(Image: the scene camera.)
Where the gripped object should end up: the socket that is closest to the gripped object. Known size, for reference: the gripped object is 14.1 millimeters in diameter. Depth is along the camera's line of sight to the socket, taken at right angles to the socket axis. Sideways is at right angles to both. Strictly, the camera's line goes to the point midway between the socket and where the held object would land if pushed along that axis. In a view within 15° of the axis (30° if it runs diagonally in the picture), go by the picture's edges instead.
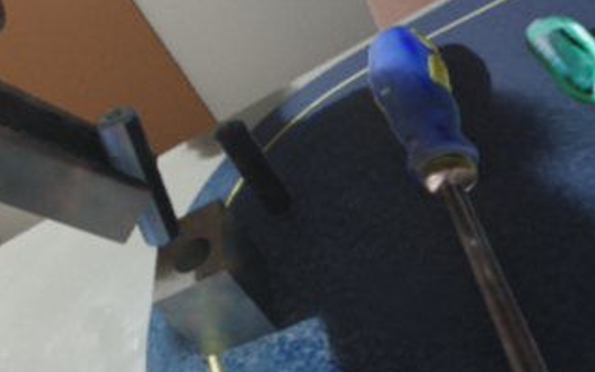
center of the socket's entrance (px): [192, 254]
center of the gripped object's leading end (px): [163, 235]
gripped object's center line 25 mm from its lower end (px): [140, 179]
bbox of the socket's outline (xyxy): [173, 237, 211, 273]
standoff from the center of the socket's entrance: 8.2 mm
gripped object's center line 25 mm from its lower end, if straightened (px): [120, 188]
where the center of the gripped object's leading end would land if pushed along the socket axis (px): [175, 249]

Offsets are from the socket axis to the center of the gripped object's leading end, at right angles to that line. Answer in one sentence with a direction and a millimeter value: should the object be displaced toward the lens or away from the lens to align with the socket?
It should be displaced 9.8 mm toward the lens.

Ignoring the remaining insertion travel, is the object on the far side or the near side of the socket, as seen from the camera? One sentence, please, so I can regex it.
It is on the far side.

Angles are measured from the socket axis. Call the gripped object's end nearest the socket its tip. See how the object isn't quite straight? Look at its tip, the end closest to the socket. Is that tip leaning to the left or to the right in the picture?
Left

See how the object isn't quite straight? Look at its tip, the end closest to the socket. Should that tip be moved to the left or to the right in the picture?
Right
